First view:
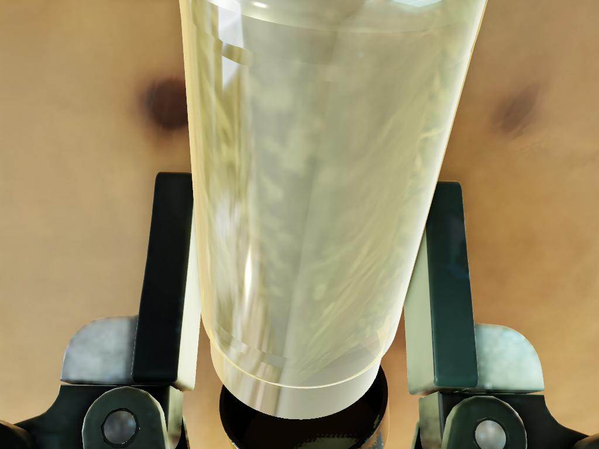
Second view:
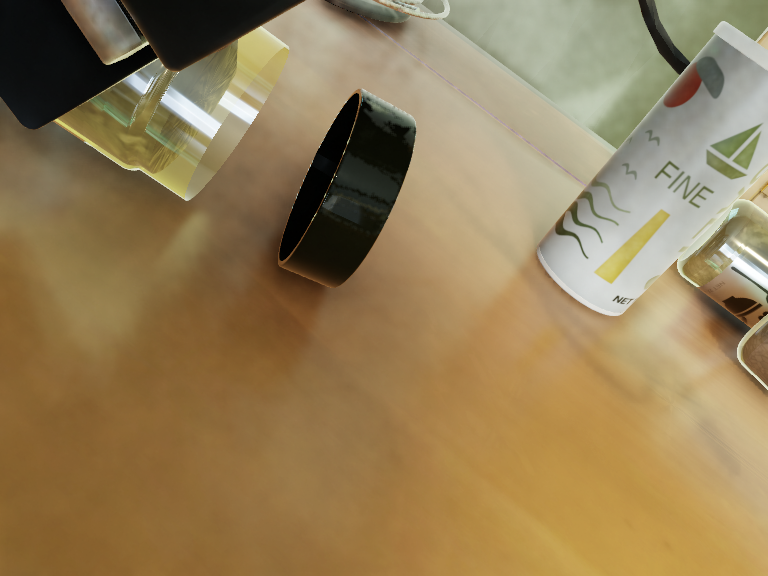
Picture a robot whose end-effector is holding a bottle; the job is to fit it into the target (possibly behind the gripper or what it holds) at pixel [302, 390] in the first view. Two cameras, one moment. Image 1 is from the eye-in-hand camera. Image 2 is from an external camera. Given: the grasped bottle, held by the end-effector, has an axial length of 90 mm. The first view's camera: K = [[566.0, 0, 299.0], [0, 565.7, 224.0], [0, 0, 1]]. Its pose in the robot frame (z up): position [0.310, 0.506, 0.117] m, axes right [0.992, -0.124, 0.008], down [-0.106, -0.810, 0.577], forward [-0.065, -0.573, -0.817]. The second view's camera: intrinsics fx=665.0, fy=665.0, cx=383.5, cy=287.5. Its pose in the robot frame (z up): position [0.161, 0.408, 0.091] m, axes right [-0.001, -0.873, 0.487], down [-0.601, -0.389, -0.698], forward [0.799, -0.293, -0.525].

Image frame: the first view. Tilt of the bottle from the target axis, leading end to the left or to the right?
Left

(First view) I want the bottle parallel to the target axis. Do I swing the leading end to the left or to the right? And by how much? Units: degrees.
Right, 10 deg

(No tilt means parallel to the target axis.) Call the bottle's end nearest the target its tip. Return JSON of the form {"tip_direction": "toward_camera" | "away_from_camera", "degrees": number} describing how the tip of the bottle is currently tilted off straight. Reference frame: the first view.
{"tip_direction": "away_from_camera", "degrees": 7}

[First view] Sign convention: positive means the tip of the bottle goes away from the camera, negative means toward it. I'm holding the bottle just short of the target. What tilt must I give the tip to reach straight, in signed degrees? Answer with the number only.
-7

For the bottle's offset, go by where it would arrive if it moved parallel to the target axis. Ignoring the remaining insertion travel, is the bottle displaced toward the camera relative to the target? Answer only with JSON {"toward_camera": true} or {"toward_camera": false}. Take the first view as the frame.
{"toward_camera": true}
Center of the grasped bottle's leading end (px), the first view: [296, 342]
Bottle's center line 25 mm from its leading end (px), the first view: [303, 266]
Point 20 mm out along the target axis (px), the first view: [292, 335]
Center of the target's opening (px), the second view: [317, 177]
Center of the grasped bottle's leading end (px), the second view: [237, 125]
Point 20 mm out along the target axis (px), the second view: [234, 137]
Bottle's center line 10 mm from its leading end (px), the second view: [198, 97]
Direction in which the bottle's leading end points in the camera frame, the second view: [0.81, 0.55, 0.18]
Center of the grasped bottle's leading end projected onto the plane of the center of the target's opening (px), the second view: [322, 166]
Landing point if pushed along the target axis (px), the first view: [306, 398]
